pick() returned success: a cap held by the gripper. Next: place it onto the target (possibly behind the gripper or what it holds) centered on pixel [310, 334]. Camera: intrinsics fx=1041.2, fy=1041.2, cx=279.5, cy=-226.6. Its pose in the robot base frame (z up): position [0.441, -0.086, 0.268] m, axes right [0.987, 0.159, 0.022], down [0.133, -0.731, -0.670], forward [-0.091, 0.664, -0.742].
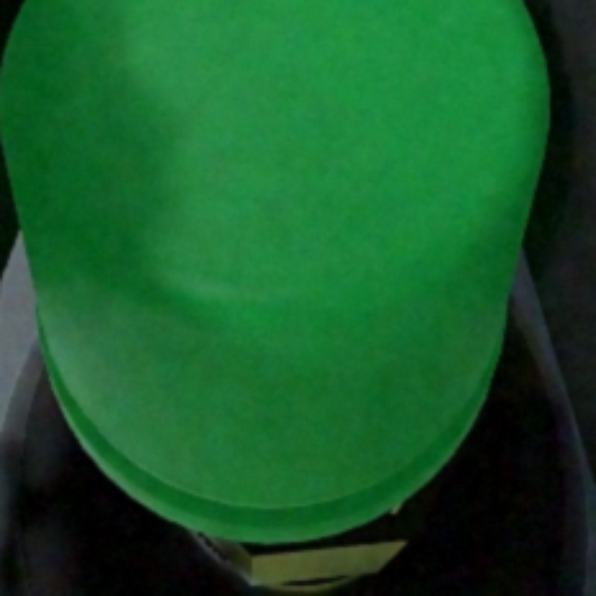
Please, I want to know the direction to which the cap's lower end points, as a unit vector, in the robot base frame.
[0.04, -0.17, -0.99]
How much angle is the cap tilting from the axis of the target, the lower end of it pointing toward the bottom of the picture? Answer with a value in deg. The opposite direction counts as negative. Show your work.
Lower end at [271, 273]
20 mm back along its center line: [273, 94]
If it were straight, that would be at [277, 153]
The difference has a component of 62.0 px toward the top of the picture
At about 18.04 px/mm, that's 62.0 / 18.04 = 3.4 mm
Its rear end leans asin(3.4 / 20) = 10° that way, so its lower end points toward the bottom of the picture
=> 10
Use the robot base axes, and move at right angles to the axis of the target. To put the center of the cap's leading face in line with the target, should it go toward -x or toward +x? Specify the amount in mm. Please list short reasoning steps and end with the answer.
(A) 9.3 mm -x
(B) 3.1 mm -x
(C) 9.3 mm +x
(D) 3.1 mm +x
Move to the right ≈ 2.7 mm, along [0.99, 0.16, 0.00]
Move toward the bottom of the picture ≈ 2.7 mm, along [0.16, -0.99, 0.00]
x: 2.7 × 0.99 + 2.7 × 0.16 = 3.1 mm
=> D
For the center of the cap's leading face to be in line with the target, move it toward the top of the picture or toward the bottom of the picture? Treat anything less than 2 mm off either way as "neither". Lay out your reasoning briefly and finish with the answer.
Lower end at [271, 273], target at [310, 334]
Gap along the axis ≈ 4.1 mm
Pushed straight on, it lands at [270, 291]
Its miss has a component of 42.7 px toward the top of the picture
Scale that way ≈ 15.85 px/mm
Offset = 42.7 / 15.85 = 2.7 mm
=> Down
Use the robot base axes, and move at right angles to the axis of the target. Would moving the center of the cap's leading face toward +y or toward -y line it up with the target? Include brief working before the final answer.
Move to the right ≈ 2.7 mm, along [0.99, 0.16, 0.00]
Move toward the bottom of the picture ≈ 2.7 mm, along [0.16, -0.99, 0.00]
y: 2.7 × 0.16 + 2.7 × -0.99 = -2.2 mm
=> -y
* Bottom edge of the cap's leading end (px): [270, 546]
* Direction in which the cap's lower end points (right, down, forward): [-0.01, 0.79, 0.62]
